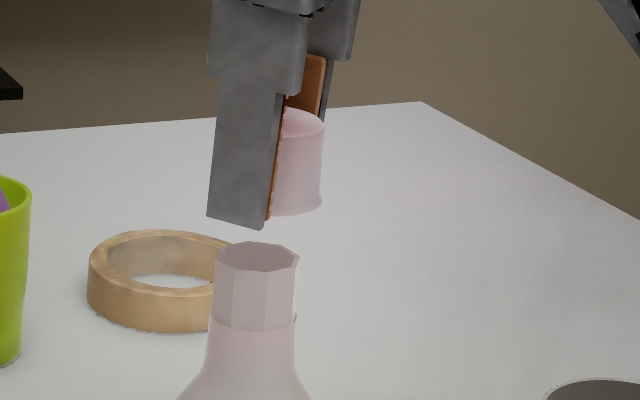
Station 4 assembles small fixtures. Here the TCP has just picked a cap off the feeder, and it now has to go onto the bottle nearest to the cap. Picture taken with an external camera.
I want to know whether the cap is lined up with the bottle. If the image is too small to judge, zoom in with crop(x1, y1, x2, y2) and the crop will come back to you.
crop(200, 170, 360, 330)
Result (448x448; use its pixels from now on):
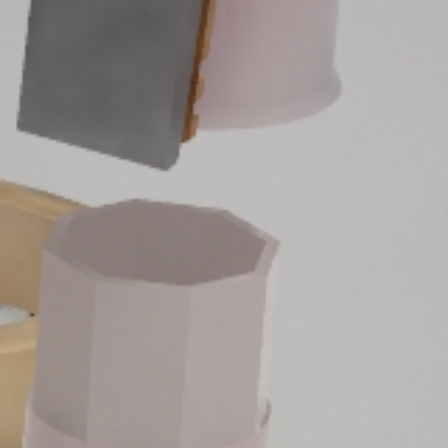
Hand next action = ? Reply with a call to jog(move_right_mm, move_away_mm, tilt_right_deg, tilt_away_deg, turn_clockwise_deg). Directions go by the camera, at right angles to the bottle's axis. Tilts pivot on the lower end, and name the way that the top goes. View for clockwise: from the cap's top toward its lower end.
jog(-0.9, 1.8, 0, -1, 0)
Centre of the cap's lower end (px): x=182, y=74
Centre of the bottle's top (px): x=161, y=244
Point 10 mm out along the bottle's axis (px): x=168, y=151
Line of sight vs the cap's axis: 71 degrees
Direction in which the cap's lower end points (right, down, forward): [-0.08, 0.94, 0.33]
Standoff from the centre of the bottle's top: 19.0 mm
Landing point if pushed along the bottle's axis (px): x=170, y=251
